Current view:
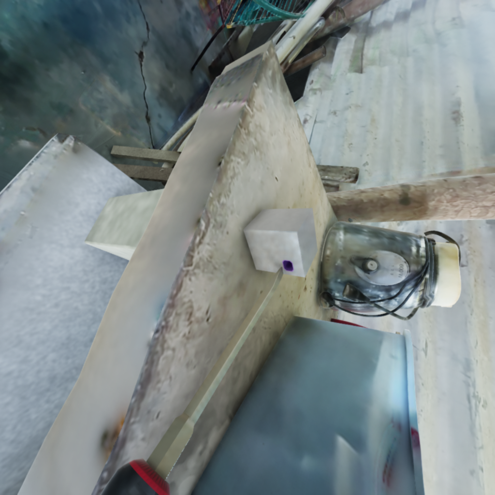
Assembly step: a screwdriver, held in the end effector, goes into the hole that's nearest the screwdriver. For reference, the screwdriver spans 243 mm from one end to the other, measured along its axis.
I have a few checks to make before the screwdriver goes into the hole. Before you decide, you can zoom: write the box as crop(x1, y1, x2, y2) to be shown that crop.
crop(240, 220, 340, 320)
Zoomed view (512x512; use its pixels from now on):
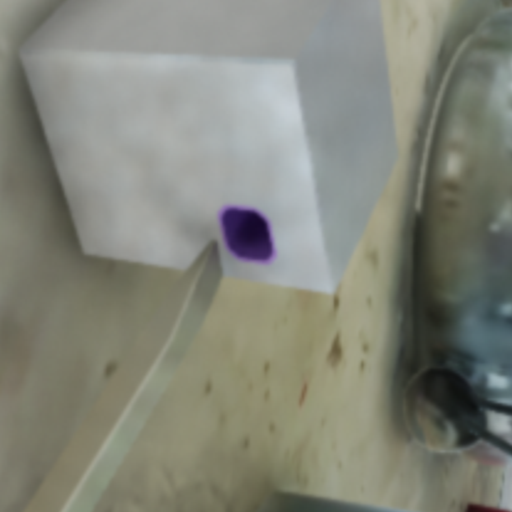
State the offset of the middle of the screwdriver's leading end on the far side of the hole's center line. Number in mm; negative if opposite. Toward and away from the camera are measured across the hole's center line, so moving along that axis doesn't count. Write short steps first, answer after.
Leading end at (217, 257), hole at (247, 234)
Gap along the axis ≈ 1.6 mm
Pushed straight in, it lands at (221, 251)
Its miss has a component of 27.8 px away from the camera
Scale that way ≈ 3.98 px/mm
Offset = 27.8 / 3.98 = 7.0 mm
=> 7.0
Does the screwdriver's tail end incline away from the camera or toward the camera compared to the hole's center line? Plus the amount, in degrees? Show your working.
Leading end at (217, 257)
50 mm back along its center line: (84, 470)
If it were straight, that would be at (80, 487)
The difference has a component of 15.6 px toward the camera
At about 3.48 px/mm, that's 15.6 / 3.48 = 4.5 mm
Its tail end leans asin(4.5 / 50) = 5° that way, so its leading end points away from the camera
=> 5 degrees toward
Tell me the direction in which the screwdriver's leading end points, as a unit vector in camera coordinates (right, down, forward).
[0.48, -0.51, 0.71]
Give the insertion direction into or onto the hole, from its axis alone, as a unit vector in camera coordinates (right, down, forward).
[0.49, -0.57, 0.65]
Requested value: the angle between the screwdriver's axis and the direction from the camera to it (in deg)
44
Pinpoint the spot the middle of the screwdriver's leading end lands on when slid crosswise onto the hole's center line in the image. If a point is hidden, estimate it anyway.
(243, 240)
